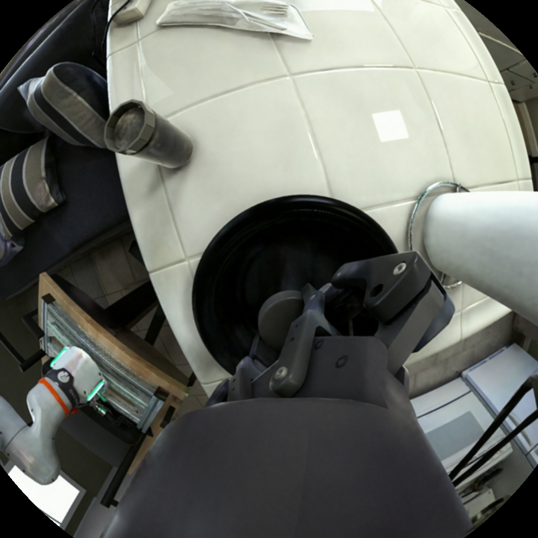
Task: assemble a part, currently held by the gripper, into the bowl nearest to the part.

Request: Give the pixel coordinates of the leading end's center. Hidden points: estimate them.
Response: (289, 318)
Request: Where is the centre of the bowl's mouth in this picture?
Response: (305, 317)
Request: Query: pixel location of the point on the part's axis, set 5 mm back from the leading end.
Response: (290, 321)
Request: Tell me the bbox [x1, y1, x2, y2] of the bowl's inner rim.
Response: [207, 214, 396, 388]
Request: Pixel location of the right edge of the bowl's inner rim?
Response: (397, 300)
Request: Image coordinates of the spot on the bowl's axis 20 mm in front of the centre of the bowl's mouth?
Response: (308, 330)
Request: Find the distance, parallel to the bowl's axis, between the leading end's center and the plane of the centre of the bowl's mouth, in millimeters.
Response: 8 mm
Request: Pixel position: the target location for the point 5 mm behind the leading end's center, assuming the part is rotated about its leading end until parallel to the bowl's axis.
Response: (289, 321)
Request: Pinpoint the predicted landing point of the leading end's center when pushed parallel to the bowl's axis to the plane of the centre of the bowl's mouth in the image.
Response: (288, 313)
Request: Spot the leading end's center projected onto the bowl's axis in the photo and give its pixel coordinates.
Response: (306, 322)
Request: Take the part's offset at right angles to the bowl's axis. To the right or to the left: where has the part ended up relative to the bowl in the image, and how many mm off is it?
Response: To the left, 12 mm
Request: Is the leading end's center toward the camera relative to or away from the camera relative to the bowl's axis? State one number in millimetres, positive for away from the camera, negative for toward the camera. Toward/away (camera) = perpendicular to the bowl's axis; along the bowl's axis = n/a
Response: -5
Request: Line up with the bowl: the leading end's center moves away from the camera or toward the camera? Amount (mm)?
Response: 5 mm away
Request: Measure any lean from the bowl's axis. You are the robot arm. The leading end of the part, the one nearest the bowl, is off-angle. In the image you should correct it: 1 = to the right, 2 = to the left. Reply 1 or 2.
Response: 1
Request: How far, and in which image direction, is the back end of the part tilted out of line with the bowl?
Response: 6° to the right
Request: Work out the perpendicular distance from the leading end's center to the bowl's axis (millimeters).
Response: 13
